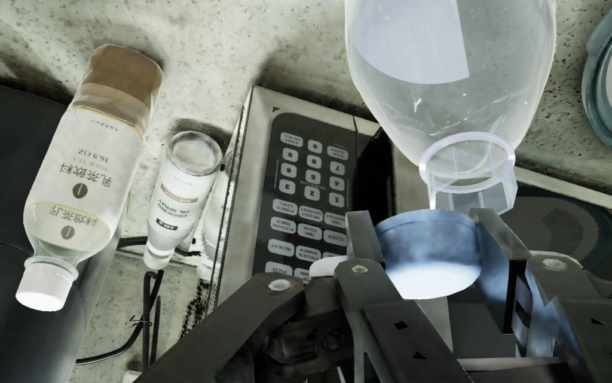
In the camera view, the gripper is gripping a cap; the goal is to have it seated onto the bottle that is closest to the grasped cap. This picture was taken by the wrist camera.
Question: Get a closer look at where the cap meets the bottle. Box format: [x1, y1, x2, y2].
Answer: [250, 50, 530, 330]
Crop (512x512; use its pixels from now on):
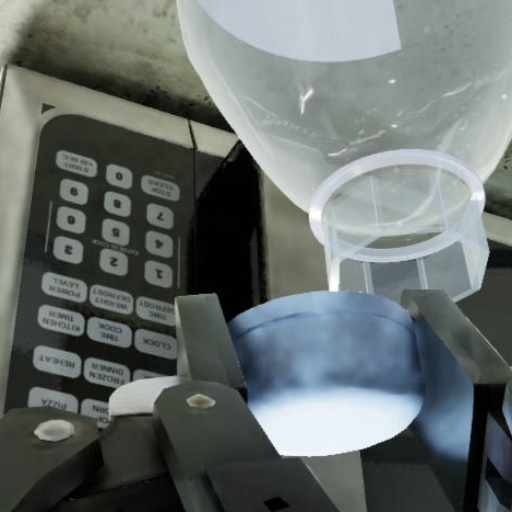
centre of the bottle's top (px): (407, 275)
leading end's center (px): (311, 337)
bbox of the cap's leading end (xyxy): [214, 288, 411, 379]
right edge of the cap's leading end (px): (412, 322)
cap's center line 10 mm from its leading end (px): (319, 392)
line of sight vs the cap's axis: 63.3 deg
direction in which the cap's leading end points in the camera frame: [-0.02, -0.85, 0.53]
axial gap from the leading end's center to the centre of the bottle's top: 10.8 mm
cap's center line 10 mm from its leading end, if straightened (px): (316, 390)
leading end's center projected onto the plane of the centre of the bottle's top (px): (307, 284)
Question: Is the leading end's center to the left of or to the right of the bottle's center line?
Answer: left
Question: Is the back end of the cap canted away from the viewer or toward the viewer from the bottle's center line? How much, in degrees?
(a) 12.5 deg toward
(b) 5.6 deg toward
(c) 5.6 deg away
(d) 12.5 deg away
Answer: c
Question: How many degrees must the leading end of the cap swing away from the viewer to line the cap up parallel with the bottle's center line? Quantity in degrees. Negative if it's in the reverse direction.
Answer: +5.6
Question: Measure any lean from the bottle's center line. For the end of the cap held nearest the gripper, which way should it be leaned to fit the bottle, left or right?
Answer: left
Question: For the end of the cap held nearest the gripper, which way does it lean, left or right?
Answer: right
